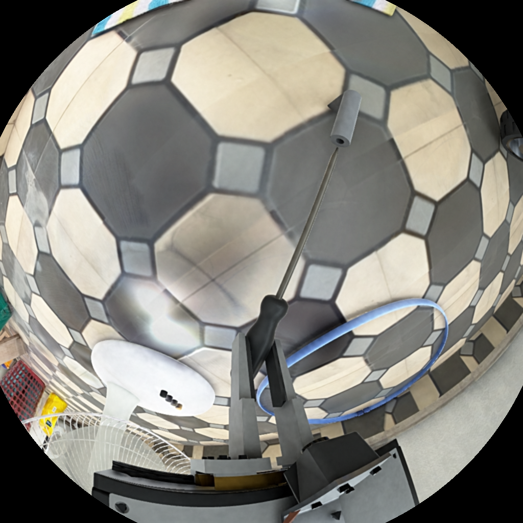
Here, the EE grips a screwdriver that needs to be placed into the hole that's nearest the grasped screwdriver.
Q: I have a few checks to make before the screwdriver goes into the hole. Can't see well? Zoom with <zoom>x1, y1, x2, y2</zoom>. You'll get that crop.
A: <zoom>280, 110, 380, 210</zoom>
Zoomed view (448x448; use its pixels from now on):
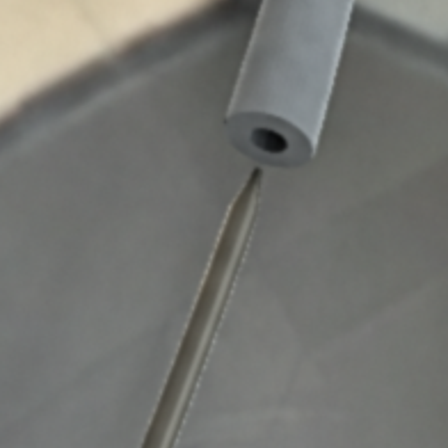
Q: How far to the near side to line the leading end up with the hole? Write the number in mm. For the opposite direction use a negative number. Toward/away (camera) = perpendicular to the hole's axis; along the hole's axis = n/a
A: 5.2
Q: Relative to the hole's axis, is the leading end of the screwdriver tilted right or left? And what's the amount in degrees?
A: 1° right
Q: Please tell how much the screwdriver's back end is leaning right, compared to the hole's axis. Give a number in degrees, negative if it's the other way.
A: -1
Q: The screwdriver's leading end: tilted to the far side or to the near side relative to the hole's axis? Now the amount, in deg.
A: 2° to the near side
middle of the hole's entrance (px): (268, 140)
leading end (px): (258, 170)
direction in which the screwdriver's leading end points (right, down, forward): [0.37, -0.92, -0.12]
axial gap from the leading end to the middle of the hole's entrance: 2.4 mm
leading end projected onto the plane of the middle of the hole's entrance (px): (262, 158)
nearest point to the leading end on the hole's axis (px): (264, 152)
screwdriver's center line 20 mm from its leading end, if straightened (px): (223, 280)
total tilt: 2°
